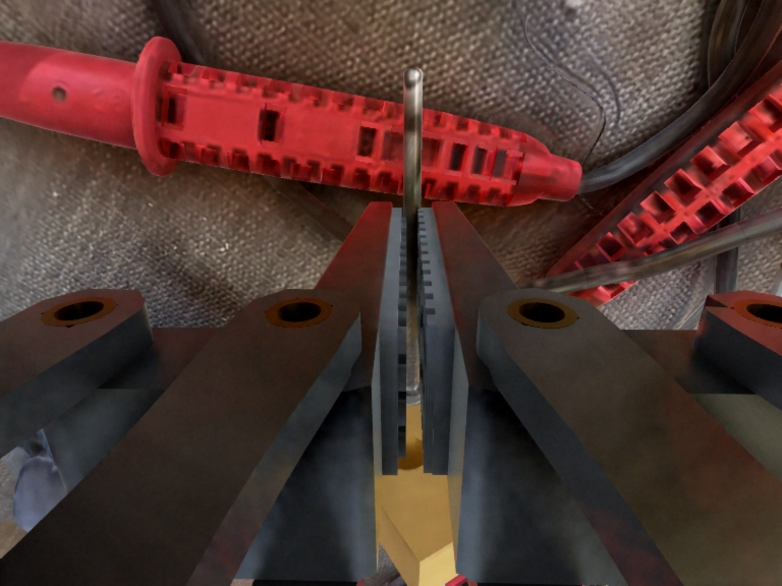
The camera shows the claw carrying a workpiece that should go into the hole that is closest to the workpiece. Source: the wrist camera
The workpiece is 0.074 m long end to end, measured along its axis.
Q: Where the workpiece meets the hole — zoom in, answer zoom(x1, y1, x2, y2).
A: zoom(250, 206, 630, 586)
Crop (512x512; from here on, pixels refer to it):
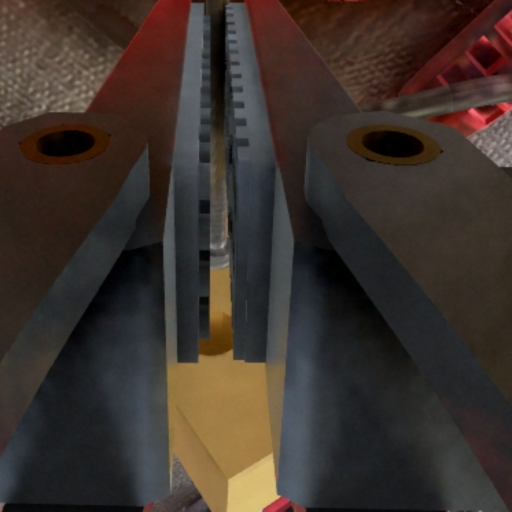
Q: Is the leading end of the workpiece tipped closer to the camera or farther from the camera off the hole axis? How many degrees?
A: 7.2° closer
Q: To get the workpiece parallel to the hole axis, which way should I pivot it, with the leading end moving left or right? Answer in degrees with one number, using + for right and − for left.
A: -1.3
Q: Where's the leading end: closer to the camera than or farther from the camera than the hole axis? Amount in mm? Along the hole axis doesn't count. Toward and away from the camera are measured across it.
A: 8.4 mm closer
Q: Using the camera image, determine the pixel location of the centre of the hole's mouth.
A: [210, 332]
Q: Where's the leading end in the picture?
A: [215, 262]
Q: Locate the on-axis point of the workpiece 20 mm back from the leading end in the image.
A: [216, 163]
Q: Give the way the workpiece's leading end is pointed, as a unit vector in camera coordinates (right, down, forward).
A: [0.01, 0.93, 0.38]
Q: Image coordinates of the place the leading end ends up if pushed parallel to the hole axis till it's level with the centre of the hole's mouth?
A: [212, 364]
